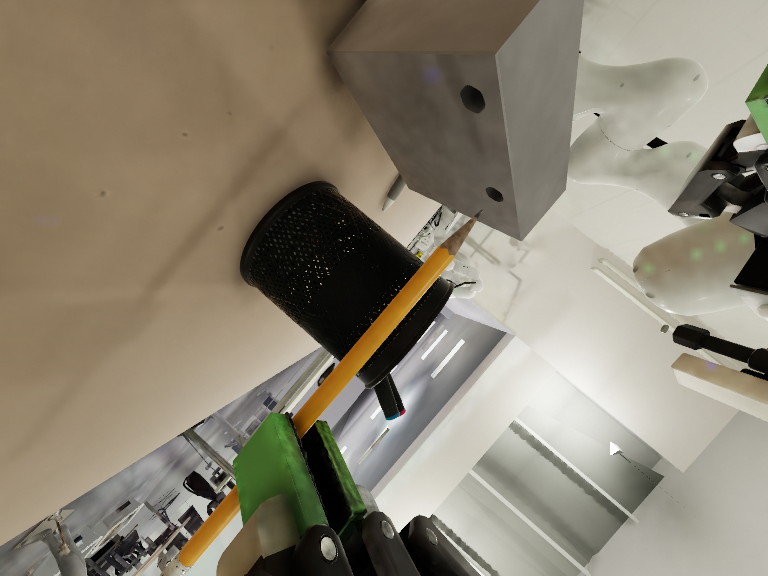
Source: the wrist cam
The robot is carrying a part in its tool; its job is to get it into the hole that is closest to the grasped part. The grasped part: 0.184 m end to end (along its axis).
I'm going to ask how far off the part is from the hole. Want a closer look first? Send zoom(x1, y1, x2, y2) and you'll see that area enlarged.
zoom(430, 150, 570, 290)
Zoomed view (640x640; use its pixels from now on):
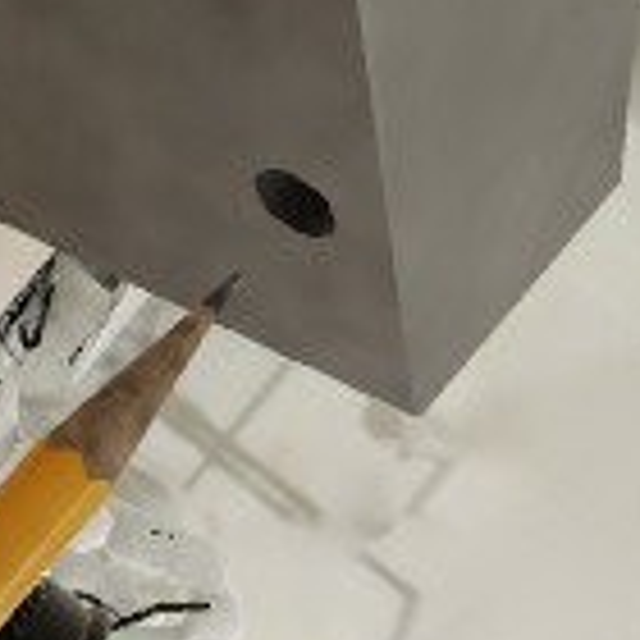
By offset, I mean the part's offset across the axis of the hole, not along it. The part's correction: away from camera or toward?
Away from the camera.
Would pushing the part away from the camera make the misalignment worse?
No
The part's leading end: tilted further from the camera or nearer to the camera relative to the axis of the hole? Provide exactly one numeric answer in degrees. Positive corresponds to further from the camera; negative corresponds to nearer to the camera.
0.4
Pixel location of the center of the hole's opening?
(294, 203)
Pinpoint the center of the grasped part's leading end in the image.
(238, 274)
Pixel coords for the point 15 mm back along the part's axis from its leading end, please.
(114, 420)
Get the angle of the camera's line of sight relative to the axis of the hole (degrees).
64.0
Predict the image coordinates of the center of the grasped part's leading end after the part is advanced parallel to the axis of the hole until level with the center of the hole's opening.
(307, 192)
